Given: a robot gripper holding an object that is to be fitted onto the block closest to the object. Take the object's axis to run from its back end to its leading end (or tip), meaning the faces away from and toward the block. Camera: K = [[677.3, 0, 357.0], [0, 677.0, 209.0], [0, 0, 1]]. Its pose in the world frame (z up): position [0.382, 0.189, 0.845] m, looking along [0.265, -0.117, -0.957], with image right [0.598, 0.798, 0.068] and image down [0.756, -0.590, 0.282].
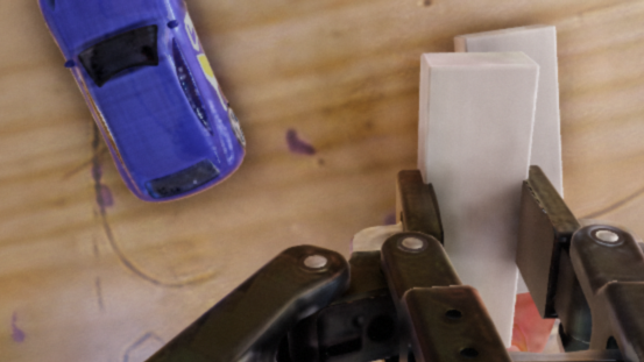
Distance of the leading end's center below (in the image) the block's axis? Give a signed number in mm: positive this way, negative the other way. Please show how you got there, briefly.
Leading end at [463, 197], block at [519, 170]
Gap along the axis ≈ 12.8 mm
Pushed straight on, it lands at [453, 185]
Its miss has a component of 14.0 px toward the bottom of the picture
Scale that way ≈ 3.51 px/mm
Offset = 14.0 / 3.51 = 4.0 mm
Final answer: 4.0

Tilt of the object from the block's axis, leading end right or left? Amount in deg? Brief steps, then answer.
Leading end at [463, 197]
10 mm back along its center line: [470, 213]
If it were straight, that would be at [472, 208]
The difference has a component of 1.5 px left
At about 4.02 px/mm, that's 1.5 / 4.02 = 0.4 mm
Its back end leans asin(0.4 / 10) = 2° that way, so its leading end points right
Final answer: 2 degrees right

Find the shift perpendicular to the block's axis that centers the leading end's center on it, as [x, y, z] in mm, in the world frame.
[7.8, 17.1, 0.0]

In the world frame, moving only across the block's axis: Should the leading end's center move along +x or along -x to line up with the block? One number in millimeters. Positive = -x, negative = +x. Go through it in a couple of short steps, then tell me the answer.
Move right ≈ 18.4 mm, along [0.60, 0.80, 0.00]
Move toward the bottom of the picture ≈ -4.0 mm, along [0.80, -0.60, 0.00]
x: 18.4 × 0.6 + -4.0 × 0.8 = 7.8 mm
Final answer: -7.8

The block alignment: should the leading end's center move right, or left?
right

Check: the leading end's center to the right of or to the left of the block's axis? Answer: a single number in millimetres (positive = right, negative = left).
-18.4

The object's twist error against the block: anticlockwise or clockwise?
The twist error is clockwise.

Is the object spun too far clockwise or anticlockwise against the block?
clockwise

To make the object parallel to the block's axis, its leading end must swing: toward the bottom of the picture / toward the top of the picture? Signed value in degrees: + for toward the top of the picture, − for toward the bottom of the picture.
-8

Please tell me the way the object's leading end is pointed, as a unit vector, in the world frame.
[-0.09, 0.11, -0.99]

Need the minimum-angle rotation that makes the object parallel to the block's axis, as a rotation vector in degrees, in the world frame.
[-7, -5, 0]

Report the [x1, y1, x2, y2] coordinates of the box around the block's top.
[462, 25, 569, 300]

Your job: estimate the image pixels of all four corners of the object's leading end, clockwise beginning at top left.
[420, 52], [523, 51], [498, 318], [412, 320]

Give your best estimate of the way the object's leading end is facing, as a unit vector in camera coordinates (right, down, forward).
[-0.03, -0.41, 0.91]

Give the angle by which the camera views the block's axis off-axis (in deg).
22

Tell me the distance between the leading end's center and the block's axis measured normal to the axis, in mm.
18.8
